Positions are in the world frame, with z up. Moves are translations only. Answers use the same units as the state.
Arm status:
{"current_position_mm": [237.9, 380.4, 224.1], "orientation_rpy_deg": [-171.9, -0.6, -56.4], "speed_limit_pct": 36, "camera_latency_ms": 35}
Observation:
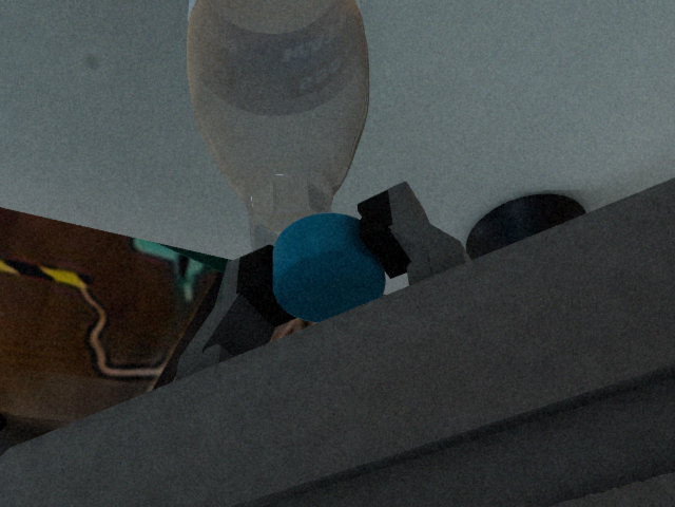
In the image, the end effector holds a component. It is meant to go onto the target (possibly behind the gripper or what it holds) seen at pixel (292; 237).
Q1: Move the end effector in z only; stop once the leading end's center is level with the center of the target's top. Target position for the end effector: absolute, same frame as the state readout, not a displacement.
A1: [237.9, 380.4, 219.1]
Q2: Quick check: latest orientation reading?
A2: [-171.9, -0.6, -56.4]
